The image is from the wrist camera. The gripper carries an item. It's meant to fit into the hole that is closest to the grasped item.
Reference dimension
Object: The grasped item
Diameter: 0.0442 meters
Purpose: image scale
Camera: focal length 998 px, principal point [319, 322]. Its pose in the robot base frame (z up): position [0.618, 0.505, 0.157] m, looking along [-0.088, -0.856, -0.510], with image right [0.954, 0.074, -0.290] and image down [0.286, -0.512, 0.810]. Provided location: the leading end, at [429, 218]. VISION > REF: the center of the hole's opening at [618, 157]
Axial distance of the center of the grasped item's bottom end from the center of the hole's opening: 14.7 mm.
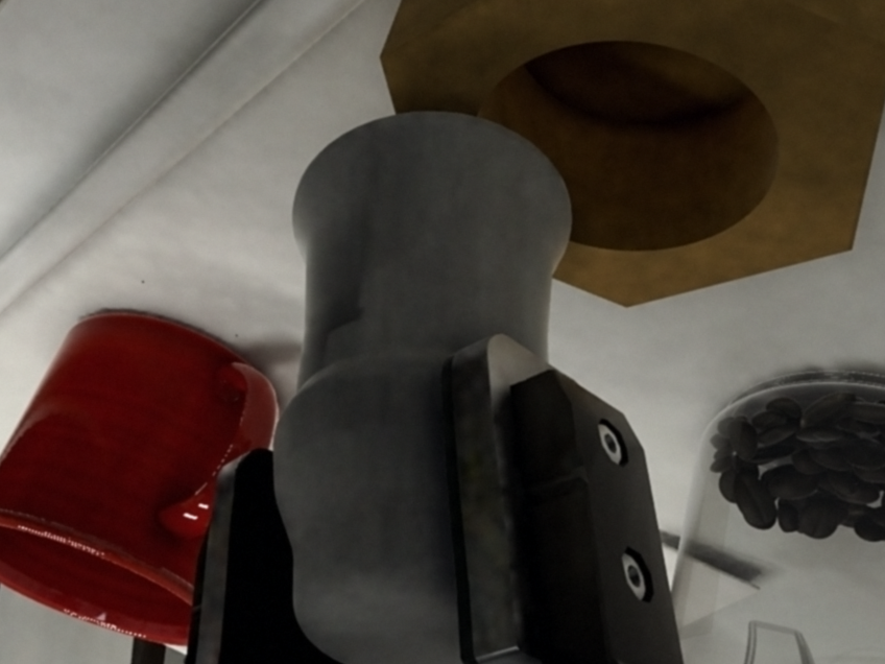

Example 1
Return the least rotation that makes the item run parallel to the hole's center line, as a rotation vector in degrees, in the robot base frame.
[9, -10, 0]

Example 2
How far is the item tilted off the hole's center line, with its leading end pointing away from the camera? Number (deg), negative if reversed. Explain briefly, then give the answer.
If it were straight, the item would be seen about 52° from end-on
It's seen about 44° from end-on
Its rear end leans 52 - 44 = 8° toward the camera, so its leading end points away from the camera
=> +8

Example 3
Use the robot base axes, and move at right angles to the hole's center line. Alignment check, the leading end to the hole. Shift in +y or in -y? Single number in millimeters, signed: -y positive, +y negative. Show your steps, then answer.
Move right ≈ 26.5 mm, along [1.00, 0.09, 0.00]
Move away from the camera ≈ -7.2 mm, along [0.09, -1.00, 0.00]
y: 26.5 × 0.09 + -7.2 × -1.0 = 9.6 mm
=> -9.6

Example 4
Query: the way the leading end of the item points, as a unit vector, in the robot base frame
[-0.18, -0.15, -0.97]

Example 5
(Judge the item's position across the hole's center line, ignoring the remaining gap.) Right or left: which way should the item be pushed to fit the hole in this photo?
It should be pushed to the right.

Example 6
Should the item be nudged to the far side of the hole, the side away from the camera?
No

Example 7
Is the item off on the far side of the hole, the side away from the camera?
Yes

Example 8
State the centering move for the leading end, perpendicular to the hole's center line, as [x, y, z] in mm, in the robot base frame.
[25.8, 9.5, 0.0]

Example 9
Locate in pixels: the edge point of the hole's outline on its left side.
[474, 127]

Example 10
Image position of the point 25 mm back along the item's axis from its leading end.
[424, 338]

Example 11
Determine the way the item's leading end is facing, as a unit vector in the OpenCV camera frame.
[0.10, -0.76, 0.64]

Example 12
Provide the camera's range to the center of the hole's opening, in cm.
16.7 cm

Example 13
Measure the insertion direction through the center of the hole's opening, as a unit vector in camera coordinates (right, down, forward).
[0.29, -0.81, 0.51]

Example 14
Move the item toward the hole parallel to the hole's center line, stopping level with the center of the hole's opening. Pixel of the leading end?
[449, 153]
